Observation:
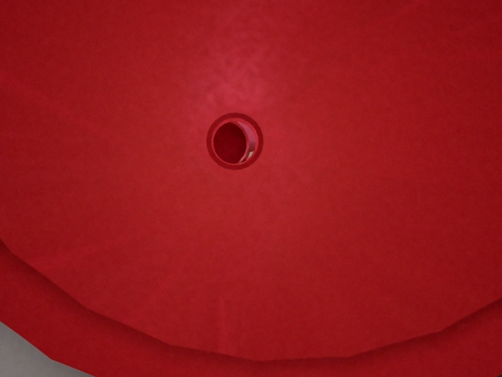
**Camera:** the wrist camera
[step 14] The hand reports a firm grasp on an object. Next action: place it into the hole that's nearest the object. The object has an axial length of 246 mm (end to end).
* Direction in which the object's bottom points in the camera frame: [-0.04, -0.07, 1.00]
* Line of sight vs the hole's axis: 1°
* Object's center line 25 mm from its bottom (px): [234, 141]

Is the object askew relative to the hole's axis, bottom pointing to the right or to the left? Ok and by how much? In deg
Right, 1°

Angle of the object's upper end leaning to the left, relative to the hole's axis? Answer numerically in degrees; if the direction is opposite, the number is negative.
1

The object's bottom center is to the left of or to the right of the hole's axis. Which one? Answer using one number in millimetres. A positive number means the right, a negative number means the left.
4

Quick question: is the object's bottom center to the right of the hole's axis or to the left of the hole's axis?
Right
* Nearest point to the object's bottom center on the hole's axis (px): [224, 143]

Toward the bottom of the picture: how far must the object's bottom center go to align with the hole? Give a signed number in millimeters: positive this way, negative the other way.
0
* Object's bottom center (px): [234, 142]
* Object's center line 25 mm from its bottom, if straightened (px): [236, 141]
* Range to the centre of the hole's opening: 23.6 cm
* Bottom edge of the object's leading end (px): [234, 163]
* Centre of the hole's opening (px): [224, 143]
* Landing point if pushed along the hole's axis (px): [234, 142]
